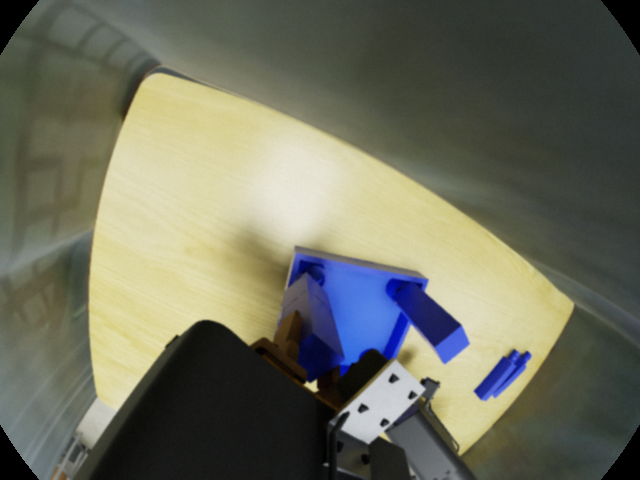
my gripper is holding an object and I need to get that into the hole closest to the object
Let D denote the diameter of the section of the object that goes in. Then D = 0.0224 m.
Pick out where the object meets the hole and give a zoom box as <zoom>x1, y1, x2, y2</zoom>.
<zoom>270, 240, 370, 340</zoom>
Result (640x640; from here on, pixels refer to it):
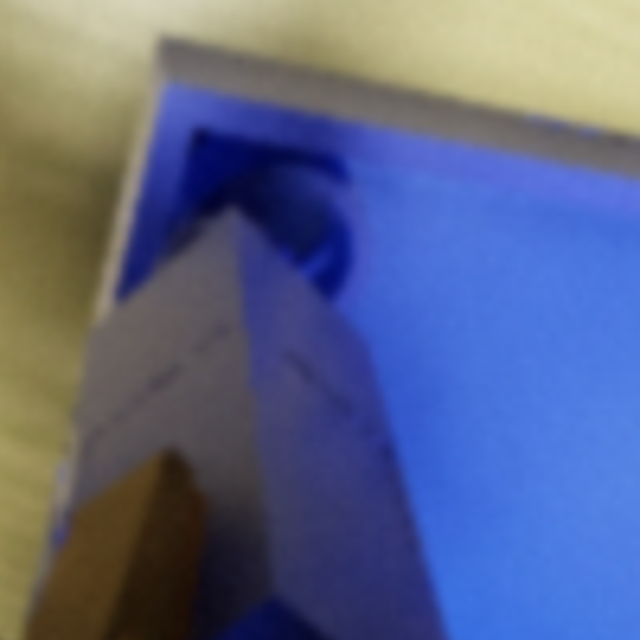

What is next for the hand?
Shift the object 10 mm to the right. Then slide it straight in.
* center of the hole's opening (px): (278, 255)
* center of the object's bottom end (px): (222, 271)
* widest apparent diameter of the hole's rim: 151 px
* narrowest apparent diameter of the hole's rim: 136 px
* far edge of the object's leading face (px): (234, 327)
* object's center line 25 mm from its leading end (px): (227, 337)
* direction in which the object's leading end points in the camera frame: [-0.09, -0.23, 0.97]

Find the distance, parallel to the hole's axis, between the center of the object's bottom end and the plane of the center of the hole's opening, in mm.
Unclear at this size: probably 0 to 14 mm. A closer look would help.
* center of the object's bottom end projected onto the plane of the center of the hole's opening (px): (221, 269)
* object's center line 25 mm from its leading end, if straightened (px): (233, 337)
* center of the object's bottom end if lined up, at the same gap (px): (279, 257)
